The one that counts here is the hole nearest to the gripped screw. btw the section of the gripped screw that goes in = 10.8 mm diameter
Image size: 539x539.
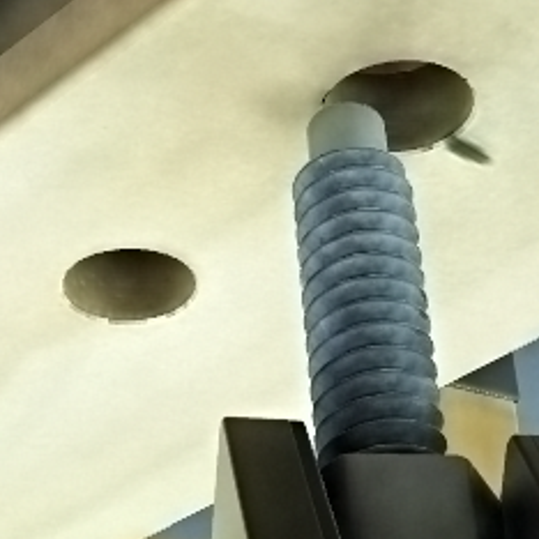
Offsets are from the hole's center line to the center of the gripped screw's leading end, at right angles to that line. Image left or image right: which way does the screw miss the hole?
Image left

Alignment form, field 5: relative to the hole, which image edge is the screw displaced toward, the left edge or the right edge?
Left edge

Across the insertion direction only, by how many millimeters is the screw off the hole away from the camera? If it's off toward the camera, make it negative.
-2 mm

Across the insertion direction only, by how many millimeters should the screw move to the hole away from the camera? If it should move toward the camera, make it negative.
+2 mm

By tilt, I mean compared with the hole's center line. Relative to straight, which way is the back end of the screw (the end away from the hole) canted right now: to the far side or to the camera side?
Camera side

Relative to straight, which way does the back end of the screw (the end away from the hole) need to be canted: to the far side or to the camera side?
Far side

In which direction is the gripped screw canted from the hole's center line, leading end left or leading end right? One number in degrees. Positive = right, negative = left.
-0.6
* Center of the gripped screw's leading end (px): (344, 124)
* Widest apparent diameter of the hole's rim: 152 px
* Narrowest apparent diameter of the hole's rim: 92 px
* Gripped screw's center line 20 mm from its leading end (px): (363, 297)
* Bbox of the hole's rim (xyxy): [323, 62, 473, 154]
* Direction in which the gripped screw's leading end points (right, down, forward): [0.00, -0.78, 0.63]
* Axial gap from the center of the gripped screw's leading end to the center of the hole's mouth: 2 mm
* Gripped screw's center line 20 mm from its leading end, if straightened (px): (362, 301)
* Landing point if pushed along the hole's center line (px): (342, 103)
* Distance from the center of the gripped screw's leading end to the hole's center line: 5 mm
